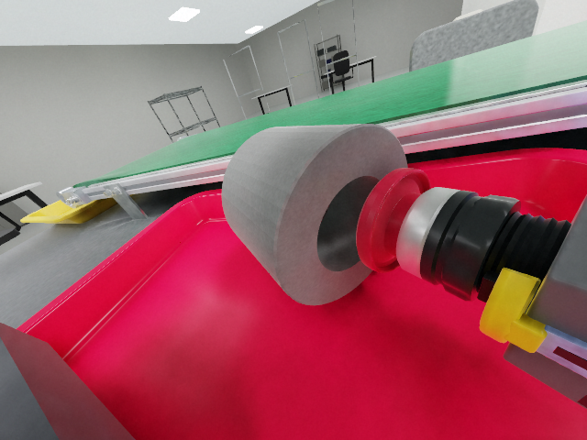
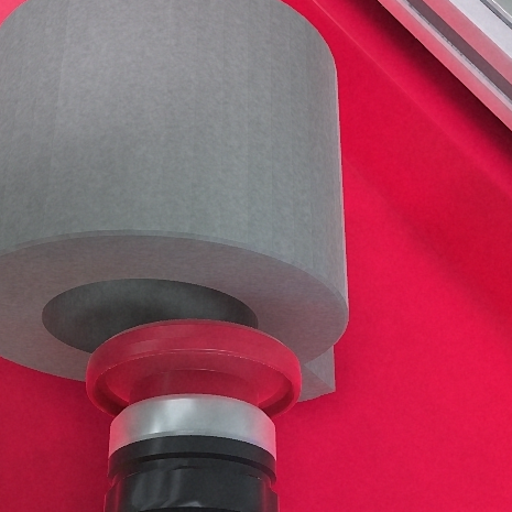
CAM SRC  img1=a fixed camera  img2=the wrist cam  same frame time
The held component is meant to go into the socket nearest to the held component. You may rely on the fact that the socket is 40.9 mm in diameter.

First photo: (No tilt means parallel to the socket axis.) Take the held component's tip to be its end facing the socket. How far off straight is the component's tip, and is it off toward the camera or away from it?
2°, away from the camera

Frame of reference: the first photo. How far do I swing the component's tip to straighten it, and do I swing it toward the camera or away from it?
2°, toward the camera

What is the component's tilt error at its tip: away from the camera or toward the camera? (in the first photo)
The tip is off by 2° away from the camera.

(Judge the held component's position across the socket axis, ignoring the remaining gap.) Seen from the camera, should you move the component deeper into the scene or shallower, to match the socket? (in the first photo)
Shallower

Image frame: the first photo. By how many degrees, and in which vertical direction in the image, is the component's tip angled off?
3° down

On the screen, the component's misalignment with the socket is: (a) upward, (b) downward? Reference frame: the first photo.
(a) upward

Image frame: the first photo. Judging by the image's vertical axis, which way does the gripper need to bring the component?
Down

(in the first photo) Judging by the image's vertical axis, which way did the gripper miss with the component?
Up
